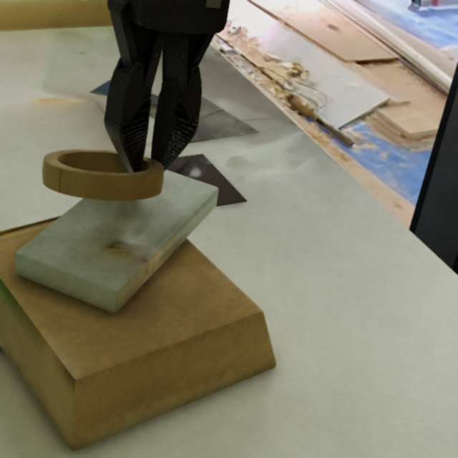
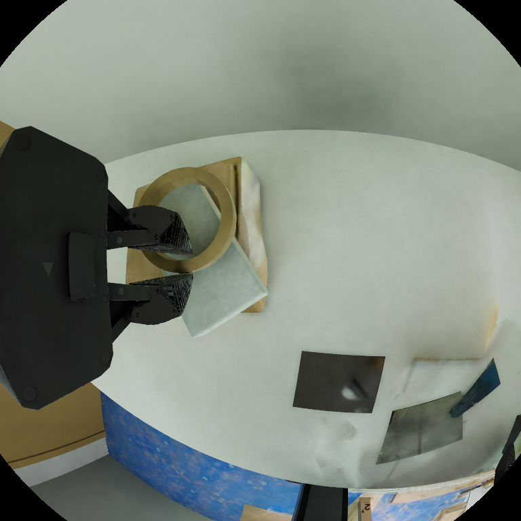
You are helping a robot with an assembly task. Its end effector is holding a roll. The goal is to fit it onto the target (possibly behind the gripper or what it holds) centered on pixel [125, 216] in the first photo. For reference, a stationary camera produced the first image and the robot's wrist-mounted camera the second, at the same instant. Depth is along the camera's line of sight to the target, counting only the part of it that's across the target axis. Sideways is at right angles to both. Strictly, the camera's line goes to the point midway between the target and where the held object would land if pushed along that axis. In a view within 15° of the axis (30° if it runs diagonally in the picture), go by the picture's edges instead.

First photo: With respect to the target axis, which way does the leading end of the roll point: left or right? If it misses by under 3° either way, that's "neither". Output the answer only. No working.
neither
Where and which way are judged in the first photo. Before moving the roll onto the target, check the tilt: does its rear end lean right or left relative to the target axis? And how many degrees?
1° right
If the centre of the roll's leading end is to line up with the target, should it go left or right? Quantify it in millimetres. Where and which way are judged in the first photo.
20.1 mm right
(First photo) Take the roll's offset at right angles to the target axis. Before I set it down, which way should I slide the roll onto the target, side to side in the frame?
Right
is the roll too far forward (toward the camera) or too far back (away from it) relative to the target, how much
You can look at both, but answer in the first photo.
too far back, 8.5 mm
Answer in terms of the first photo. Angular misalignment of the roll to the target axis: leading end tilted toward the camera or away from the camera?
Toward
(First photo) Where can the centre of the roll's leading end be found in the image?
[102, 185]
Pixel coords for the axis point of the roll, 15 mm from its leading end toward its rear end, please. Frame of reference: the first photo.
[104, 167]
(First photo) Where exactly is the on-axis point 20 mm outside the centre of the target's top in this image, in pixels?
[127, 195]
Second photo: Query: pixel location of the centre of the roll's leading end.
[187, 221]
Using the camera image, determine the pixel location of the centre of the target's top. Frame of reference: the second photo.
[185, 242]
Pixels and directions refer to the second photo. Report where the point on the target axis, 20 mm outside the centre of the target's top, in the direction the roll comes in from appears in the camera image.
[174, 237]
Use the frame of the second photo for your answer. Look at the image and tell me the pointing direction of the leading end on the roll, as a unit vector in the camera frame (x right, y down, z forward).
[0.04, 0.01, 1.00]
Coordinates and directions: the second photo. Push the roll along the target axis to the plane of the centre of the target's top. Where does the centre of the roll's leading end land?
[199, 228]
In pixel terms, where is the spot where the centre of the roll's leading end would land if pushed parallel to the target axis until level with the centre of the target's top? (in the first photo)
[101, 209]
